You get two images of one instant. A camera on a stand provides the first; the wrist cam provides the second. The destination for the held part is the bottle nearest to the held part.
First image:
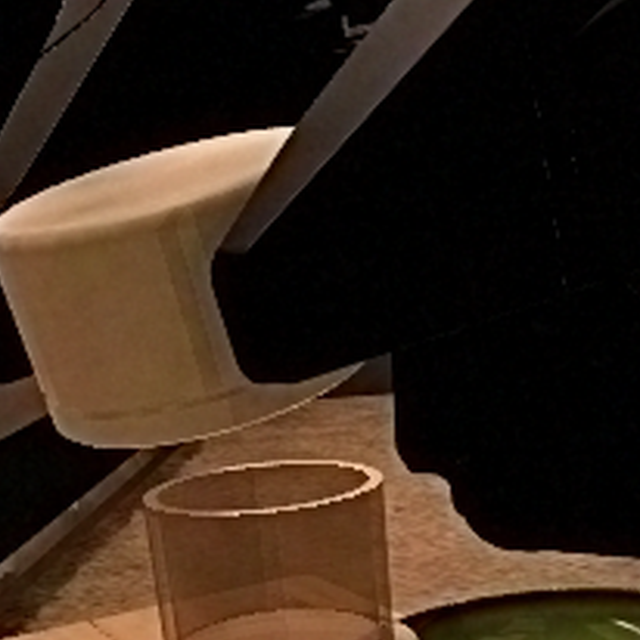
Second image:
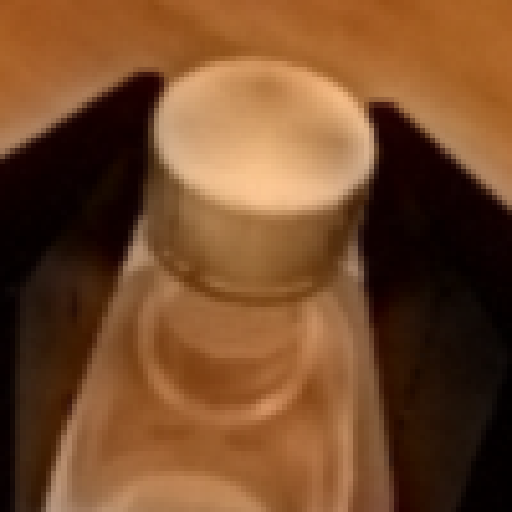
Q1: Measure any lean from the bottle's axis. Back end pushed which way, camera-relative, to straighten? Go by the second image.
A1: Toward the camera.
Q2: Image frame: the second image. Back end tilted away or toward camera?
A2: away
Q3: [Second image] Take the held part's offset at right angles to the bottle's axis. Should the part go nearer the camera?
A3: Yes
